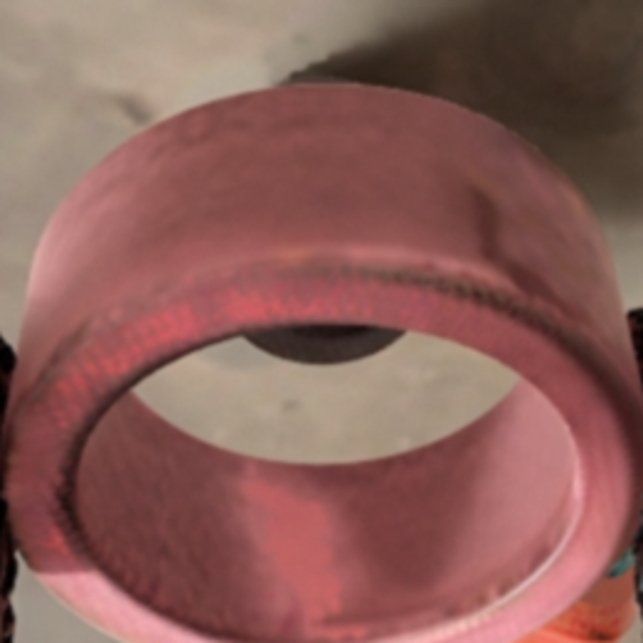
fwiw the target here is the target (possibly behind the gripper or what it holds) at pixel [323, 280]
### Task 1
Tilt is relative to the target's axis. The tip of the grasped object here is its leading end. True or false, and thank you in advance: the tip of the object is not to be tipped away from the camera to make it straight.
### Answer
False
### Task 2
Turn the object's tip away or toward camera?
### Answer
away
